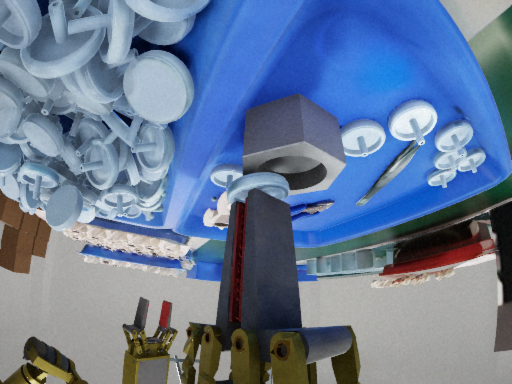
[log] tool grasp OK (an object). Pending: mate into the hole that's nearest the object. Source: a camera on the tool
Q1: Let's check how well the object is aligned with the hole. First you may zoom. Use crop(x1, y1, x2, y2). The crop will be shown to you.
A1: crop(160, 40, 410, 290)
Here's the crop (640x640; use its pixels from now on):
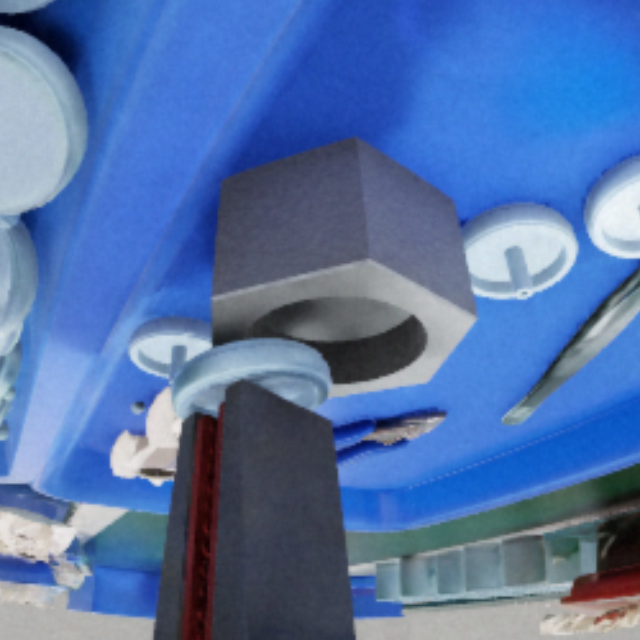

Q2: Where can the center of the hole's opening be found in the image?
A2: (335, 346)

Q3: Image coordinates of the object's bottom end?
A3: (248, 374)

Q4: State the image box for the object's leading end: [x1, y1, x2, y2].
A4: [173, 337, 322, 403]

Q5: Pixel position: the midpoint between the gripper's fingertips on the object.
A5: (256, 435)

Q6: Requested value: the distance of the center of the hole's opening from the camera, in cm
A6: 11.6 cm

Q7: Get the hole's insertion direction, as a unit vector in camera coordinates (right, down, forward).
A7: [0.04, -0.92, 0.40]

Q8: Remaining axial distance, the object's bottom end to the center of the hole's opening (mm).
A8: 5.4 mm

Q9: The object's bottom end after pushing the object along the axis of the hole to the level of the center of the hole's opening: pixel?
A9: (249, 350)

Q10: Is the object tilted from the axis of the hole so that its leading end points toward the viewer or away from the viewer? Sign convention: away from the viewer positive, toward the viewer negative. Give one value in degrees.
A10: -1

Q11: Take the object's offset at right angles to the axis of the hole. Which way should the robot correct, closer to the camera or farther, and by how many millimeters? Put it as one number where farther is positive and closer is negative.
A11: -2.0 mm

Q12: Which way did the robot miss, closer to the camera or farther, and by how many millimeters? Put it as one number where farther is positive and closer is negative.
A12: +2.0 mm
